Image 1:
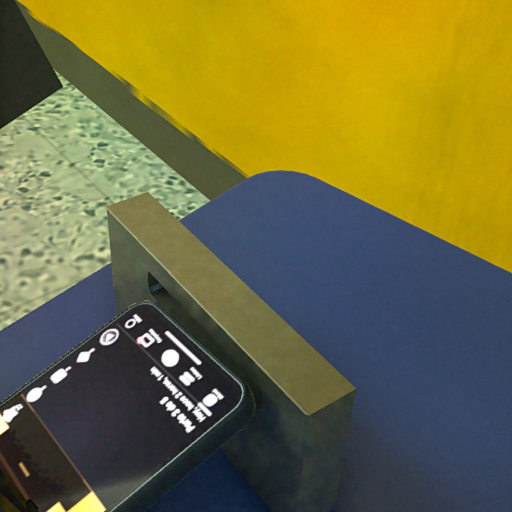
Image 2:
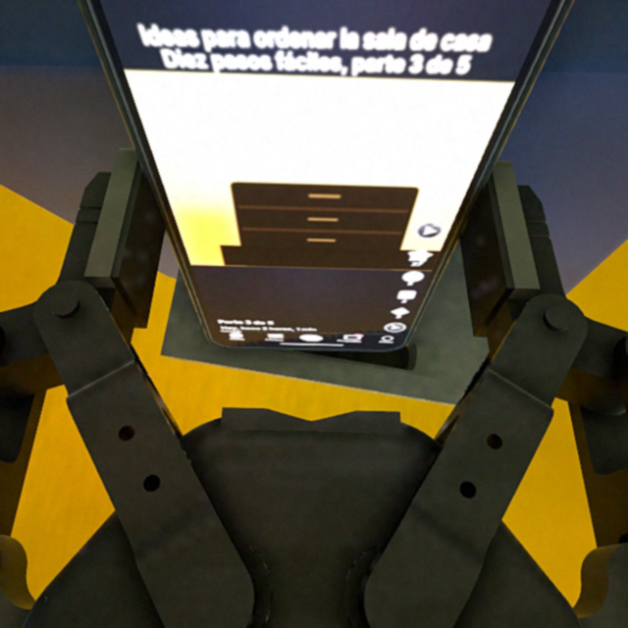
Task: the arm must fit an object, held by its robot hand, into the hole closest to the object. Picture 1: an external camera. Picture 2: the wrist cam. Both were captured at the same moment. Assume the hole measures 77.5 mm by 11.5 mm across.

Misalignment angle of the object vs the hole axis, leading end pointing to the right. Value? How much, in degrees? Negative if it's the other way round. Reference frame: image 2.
-1
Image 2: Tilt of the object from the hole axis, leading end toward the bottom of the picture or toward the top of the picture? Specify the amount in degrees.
down, 18 degrees
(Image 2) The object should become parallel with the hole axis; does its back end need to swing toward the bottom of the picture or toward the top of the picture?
down
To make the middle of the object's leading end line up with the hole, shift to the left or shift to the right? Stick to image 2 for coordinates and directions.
right
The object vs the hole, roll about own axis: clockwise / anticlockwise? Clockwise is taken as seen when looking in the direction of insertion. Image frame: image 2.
anticlockwise
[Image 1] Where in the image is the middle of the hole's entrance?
[200, 337]
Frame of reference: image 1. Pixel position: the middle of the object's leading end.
[203, 346]
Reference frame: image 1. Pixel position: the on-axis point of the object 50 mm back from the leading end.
[92, 434]
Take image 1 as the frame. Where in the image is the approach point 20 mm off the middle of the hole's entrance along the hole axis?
[154, 359]
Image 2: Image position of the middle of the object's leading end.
[307, 339]
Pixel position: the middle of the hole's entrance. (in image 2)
[320, 340]
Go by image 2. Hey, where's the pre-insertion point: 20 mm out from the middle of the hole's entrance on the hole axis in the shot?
[322, 334]
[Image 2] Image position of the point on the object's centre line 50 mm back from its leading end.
[311, 273]
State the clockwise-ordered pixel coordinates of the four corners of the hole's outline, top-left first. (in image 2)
[227, 310], [418, 342], [414, 371], [222, 338]
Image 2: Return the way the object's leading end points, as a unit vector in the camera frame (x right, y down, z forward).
[-0.03, 0.45, 0.89]
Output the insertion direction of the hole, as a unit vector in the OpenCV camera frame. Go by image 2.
[-0.02, 0.16, 0.99]
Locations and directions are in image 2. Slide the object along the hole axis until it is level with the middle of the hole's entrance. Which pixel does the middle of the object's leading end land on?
[307, 340]
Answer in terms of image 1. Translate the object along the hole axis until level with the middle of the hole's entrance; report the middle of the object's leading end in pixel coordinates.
[208, 344]
